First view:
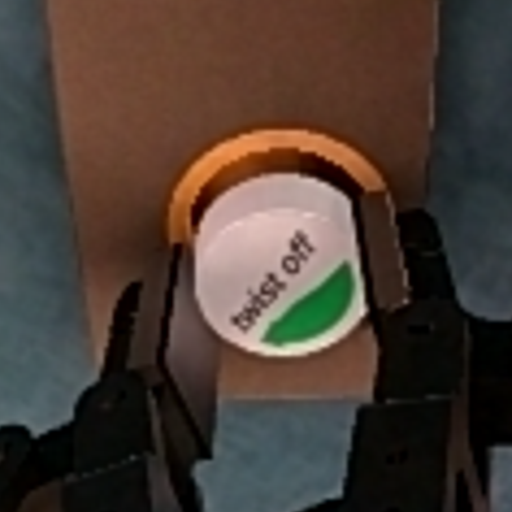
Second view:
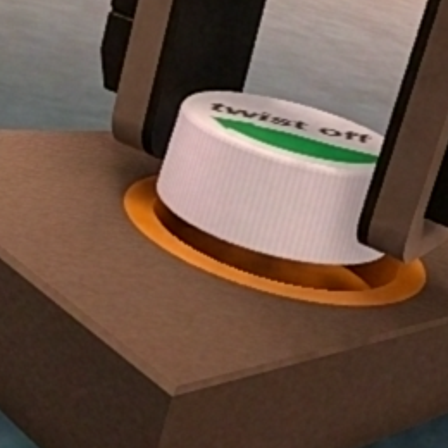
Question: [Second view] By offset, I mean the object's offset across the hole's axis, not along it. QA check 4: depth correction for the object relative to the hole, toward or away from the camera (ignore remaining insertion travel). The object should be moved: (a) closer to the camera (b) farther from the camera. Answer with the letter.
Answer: b

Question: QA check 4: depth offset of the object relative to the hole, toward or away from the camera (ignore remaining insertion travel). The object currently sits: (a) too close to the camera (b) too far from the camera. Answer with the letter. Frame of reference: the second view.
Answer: a

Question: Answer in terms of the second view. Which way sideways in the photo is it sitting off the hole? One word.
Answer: left

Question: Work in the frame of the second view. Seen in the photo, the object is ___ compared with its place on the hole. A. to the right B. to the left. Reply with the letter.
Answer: B
